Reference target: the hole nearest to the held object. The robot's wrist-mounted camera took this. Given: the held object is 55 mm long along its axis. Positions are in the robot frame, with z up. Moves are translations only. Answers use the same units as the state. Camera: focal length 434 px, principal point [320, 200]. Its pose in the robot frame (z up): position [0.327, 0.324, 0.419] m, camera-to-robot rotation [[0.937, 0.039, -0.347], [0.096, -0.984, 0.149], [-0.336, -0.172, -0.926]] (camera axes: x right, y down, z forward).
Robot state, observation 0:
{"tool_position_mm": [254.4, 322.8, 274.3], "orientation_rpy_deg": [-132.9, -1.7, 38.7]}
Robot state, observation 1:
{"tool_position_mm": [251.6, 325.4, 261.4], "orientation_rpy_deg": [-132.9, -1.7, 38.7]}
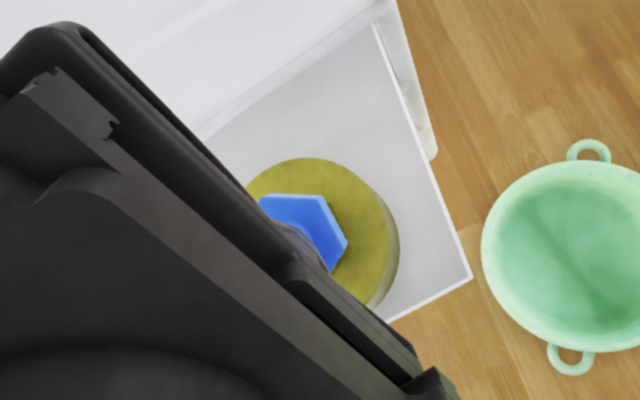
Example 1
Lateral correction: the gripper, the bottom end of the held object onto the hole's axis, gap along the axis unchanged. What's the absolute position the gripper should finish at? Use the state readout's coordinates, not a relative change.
[245.5, 324.7, 261.4]
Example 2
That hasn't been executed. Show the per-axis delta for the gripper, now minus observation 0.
[-2.8, 2.6, -12.9]
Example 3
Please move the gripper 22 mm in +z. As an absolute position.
[251.6, 325.4, 283.4]
